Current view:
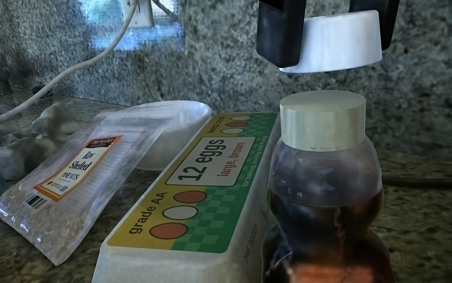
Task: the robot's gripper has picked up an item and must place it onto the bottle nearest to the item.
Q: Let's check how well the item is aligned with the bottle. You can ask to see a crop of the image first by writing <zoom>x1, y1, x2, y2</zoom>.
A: <zoom>240, 0, 440, 200</zoom>
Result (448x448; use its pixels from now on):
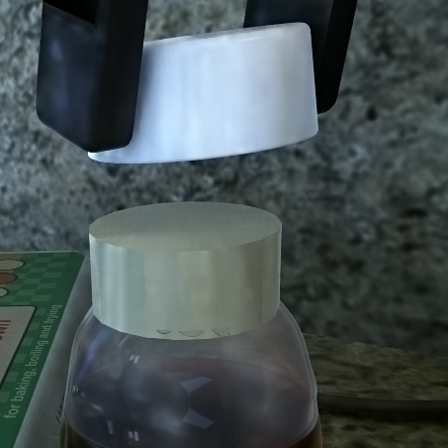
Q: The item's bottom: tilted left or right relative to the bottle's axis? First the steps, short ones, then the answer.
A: Bottom at [199, 143]
10 mm back along its center line: [196, 88]
If it were straight, that would be at [199, 88]
The difference has a component of 3.2 px left
At about 5.7 px/mm, that's 3.2 / 5.7 = 0.6 mm
Its back end leans asin(0.6 / 10) = 3° that way, so its bottom points right
So: Right
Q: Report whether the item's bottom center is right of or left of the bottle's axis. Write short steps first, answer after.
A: Bottom at [199, 143], bottle at [182, 224]
Gap along the axis ≈ 14.6 mm
Pushed straight on, it lands at [199, 220]
Its miss has a component of 17.9 px right
Scale that way ≈ 5.43 px/mm
Offset = 17.9 / 5.43 = 3.3 mm
So: Right
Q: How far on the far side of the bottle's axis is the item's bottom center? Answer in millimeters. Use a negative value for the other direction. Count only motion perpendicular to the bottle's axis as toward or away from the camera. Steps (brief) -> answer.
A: Bottom at [199, 143], bottle at [182, 224]
Gap along the axis ≈ 14.6 mm
Pushed straight on, it lands at [199, 220]
Its miss has a component of 3.4 px farther from the camera
Scale that way ≈ 1.39 px/mm
Offset = 3.4 / 1.39 = 2.4 mm
So: 2.4
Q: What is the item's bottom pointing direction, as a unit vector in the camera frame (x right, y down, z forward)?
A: [0.14, 0.95, 0.28]
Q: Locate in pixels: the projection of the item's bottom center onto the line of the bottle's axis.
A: [181, 147]
